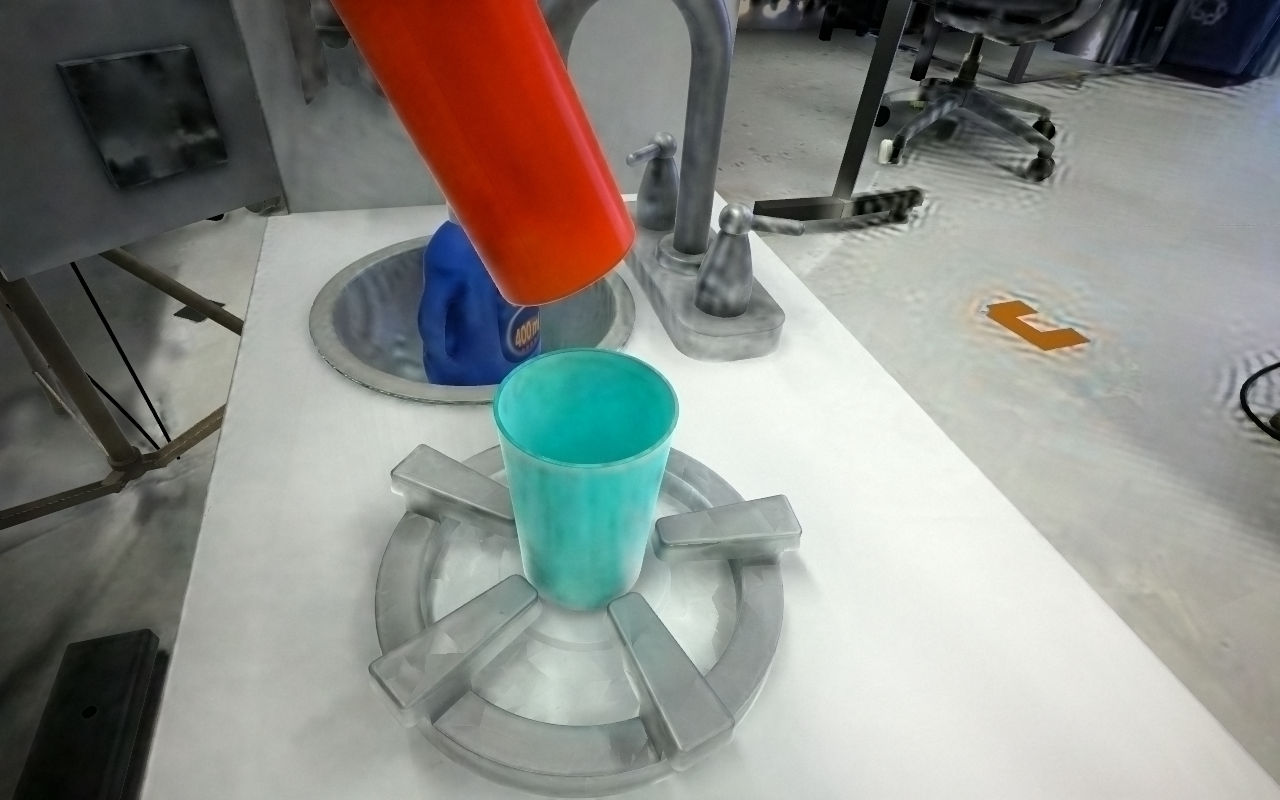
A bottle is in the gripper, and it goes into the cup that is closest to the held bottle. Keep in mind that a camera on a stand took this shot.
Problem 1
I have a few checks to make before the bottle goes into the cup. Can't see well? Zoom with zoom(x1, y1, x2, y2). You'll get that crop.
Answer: zoom(110, 0, 840, 730)
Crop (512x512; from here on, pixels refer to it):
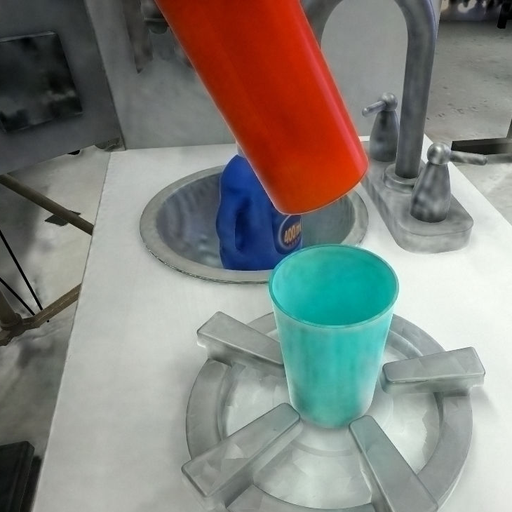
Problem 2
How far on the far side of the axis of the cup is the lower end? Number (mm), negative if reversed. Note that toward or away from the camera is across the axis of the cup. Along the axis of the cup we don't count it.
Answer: 9.7
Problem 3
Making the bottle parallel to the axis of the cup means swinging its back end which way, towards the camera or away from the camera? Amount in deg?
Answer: towards, 3.3°
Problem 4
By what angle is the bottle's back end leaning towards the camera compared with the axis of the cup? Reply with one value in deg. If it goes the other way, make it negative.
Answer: -3.3
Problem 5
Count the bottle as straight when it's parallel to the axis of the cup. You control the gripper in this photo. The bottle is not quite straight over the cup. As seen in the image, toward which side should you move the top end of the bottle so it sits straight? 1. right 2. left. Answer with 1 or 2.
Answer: 1
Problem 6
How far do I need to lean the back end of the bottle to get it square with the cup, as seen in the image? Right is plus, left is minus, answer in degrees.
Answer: 27.1°
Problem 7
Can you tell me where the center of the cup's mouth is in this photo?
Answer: [334, 281]
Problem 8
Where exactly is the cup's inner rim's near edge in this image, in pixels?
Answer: [334, 325]
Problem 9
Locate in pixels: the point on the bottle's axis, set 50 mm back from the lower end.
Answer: [242, 36]
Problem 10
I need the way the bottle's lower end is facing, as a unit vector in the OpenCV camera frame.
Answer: [0.39, 0.72, 0.57]
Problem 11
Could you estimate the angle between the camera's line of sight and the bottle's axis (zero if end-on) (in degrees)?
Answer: 68.0°
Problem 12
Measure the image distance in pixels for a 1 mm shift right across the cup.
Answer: 2.7
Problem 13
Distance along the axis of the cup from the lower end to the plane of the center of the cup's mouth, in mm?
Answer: 35.2 mm
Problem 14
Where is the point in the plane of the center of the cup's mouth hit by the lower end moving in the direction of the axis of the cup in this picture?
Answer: [321, 265]
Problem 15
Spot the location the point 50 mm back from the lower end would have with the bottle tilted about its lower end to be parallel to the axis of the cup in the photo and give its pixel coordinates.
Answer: [323, 22]
